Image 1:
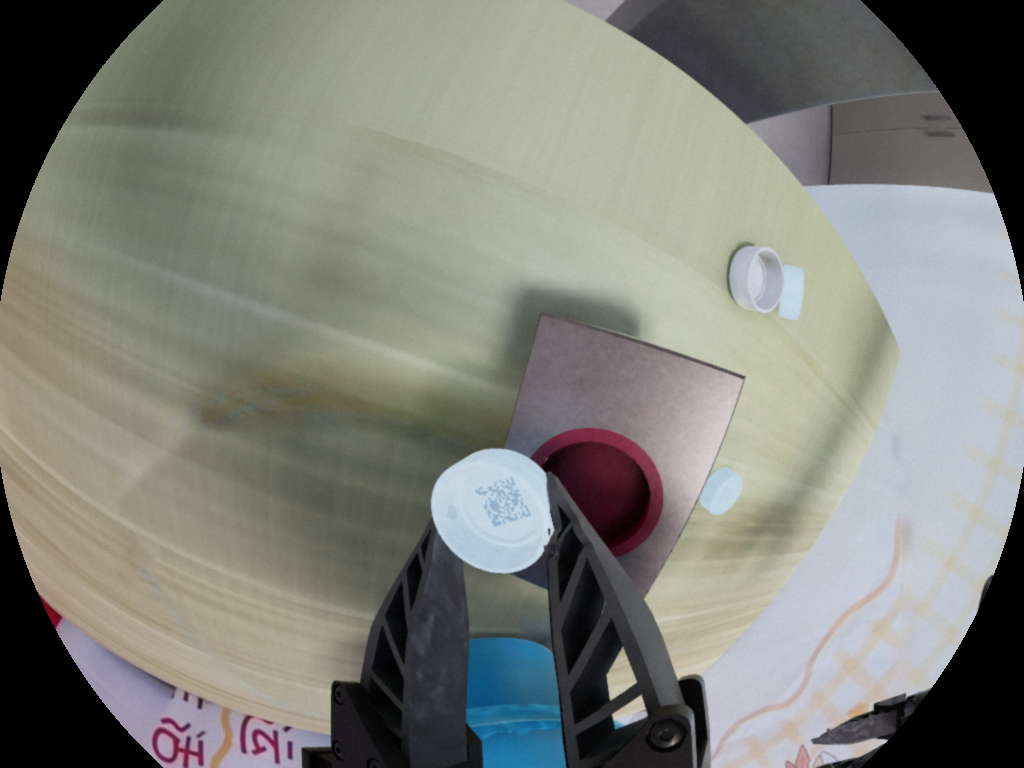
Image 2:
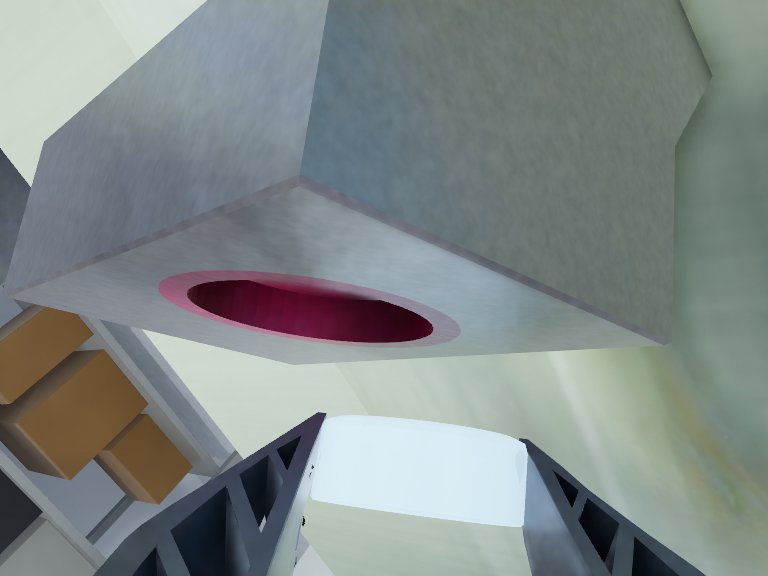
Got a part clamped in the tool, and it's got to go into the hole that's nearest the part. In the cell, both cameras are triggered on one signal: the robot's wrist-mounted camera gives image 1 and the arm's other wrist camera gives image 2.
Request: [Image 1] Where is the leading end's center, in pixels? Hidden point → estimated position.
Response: (504, 501)
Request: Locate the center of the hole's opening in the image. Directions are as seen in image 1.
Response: (589, 499)
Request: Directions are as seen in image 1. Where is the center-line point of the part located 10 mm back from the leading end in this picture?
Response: (489, 516)
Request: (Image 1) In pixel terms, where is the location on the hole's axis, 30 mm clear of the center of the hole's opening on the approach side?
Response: (568, 550)
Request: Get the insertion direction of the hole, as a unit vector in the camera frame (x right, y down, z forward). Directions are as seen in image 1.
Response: [0.36, -0.09, 0.93]
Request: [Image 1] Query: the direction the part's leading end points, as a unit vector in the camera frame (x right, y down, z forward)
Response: [0.35, -0.11, 0.93]
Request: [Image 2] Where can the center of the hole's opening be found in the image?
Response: (311, 316)
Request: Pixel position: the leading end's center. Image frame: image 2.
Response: (424, 430)
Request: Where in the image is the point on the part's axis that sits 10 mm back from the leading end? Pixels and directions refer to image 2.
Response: (417, 495)
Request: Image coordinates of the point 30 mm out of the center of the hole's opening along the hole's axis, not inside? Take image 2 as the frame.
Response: (278, 528)
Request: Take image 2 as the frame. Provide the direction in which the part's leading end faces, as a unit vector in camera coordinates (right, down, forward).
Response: [0.12, -0.95, 0.28]
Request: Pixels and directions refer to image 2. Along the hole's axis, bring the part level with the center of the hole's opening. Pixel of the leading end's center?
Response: (433, 345)
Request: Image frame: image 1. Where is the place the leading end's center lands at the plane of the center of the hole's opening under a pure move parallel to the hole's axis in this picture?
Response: (520, 484)
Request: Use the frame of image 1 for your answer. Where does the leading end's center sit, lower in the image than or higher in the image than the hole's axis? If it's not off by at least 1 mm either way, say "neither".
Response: higher
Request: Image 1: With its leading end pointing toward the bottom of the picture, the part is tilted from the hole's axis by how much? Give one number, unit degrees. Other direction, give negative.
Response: -1
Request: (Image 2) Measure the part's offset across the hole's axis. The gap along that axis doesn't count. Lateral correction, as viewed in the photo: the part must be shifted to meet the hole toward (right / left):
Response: Left
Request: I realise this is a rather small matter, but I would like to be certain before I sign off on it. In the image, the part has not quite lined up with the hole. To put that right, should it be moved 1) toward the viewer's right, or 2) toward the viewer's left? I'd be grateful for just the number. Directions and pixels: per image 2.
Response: 2
